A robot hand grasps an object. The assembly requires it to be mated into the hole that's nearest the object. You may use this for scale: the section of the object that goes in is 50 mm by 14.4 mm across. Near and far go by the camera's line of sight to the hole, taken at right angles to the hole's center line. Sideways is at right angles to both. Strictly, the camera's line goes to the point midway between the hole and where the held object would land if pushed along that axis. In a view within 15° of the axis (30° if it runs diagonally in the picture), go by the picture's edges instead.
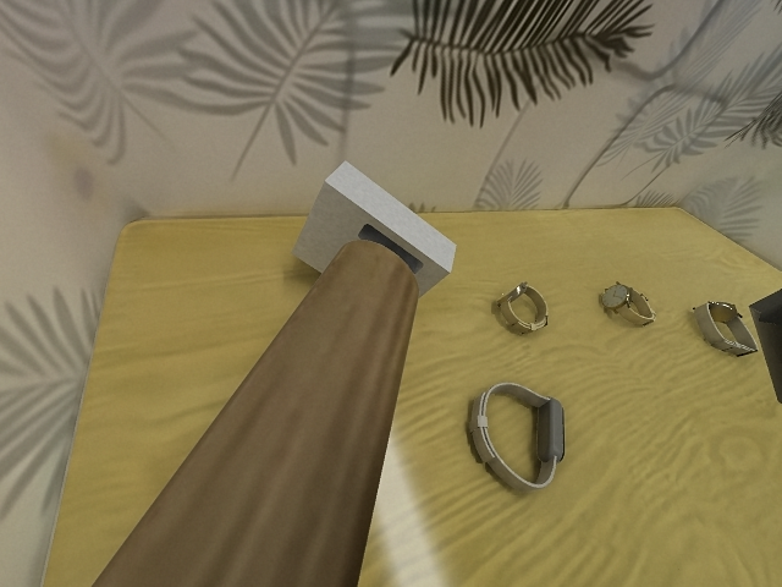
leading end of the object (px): (386, 257)
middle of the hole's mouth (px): (391, 250)
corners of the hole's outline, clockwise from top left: (366, 222), (425, 264), (413, 276), (356, 236)
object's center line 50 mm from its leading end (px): (363, 308)
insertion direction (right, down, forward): [0.27, -0.68, 0.68]
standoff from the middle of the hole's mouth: 26 mm
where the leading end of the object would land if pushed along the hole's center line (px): (397, 234)
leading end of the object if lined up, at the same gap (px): (380, 273)
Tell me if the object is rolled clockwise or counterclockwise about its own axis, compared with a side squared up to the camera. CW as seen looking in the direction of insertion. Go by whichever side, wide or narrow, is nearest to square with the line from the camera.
clockwise
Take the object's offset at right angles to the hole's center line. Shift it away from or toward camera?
Away
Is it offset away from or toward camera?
Toward
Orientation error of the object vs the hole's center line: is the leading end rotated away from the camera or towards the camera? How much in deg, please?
away, 8.8°
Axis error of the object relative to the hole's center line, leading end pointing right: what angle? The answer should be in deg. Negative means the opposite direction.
-0.8
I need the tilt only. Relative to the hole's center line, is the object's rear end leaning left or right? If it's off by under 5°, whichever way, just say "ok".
ok
